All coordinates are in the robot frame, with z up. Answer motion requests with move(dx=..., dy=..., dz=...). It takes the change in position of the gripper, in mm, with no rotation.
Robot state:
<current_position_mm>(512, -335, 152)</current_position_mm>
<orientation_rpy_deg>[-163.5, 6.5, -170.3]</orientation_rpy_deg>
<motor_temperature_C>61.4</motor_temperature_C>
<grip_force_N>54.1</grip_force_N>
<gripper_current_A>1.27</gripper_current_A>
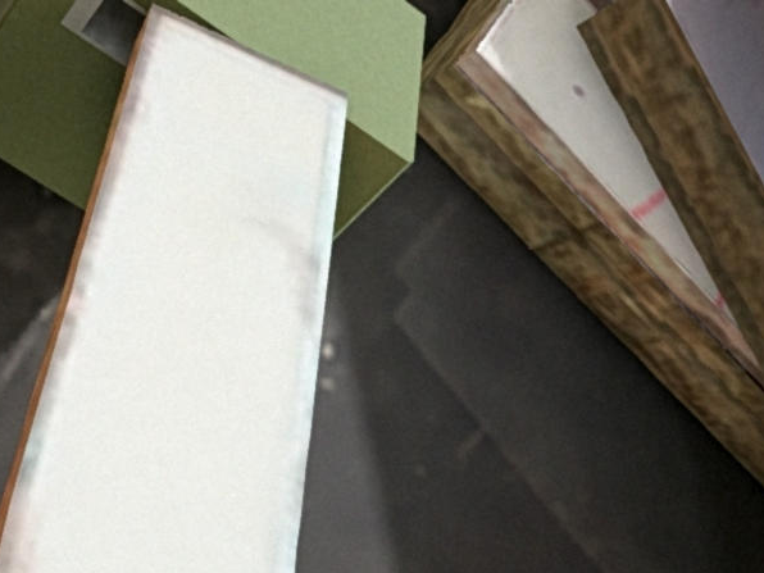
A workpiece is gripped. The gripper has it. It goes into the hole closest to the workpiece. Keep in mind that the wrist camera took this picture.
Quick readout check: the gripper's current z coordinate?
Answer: 152 mm
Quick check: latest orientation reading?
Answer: [-163.5, 6.5, -170.3]
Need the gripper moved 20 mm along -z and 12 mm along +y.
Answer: move(dx=0, dy=12, dz=-20)
